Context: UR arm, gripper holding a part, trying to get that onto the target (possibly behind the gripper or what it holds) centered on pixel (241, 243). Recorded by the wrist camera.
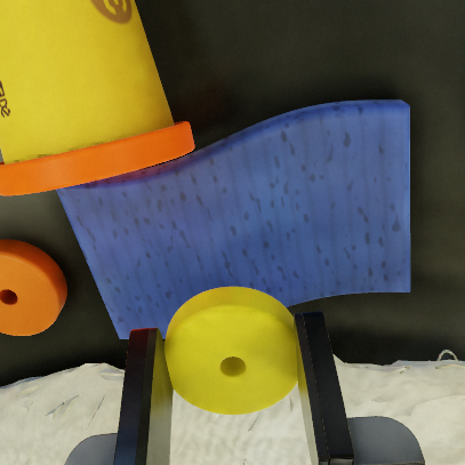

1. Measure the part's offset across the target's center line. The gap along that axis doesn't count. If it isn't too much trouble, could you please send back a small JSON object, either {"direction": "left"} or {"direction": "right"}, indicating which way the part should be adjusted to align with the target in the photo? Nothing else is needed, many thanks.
{"direction": "right"}

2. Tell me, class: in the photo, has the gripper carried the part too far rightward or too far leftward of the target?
It has carried it too far leftward.

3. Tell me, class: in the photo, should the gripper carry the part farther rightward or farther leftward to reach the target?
It should carry it farther rightward.

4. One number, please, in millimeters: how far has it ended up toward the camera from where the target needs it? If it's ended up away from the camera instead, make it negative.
-11.9 mm

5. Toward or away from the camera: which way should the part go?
Toward the camera

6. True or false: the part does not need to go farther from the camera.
True
